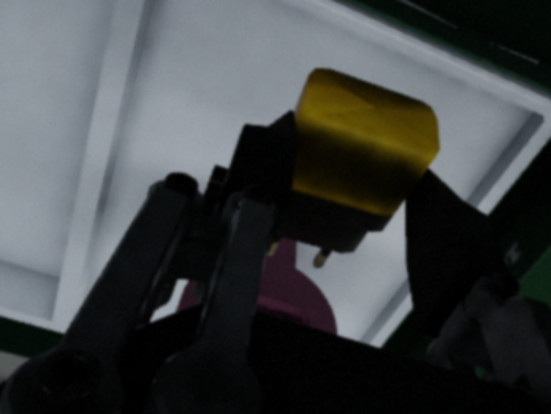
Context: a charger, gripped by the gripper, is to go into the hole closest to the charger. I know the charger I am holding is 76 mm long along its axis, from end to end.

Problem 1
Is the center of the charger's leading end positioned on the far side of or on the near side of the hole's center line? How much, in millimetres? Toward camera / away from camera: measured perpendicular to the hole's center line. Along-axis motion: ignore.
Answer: far side, 3 mm

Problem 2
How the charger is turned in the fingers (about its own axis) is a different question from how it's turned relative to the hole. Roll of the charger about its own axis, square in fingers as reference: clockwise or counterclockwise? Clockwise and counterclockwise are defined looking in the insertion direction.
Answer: counterclockwise

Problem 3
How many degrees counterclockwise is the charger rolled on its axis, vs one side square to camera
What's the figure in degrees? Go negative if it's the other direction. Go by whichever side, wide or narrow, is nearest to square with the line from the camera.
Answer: +17

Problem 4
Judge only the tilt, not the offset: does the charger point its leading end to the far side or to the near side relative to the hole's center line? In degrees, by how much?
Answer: far side, 9 degrees

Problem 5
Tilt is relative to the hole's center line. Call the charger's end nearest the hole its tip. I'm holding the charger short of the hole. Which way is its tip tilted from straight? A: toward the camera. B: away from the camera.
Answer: B

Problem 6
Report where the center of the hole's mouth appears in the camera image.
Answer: (262, 315)

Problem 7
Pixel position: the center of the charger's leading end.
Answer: (292, 259)

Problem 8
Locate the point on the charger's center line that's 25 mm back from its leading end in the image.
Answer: (314, 219)

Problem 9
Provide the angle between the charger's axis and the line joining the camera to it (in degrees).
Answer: 37 degrees

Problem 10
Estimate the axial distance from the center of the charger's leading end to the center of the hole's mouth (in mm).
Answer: 30 mm

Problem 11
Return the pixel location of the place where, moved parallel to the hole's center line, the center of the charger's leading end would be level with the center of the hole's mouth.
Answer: (265, 310)
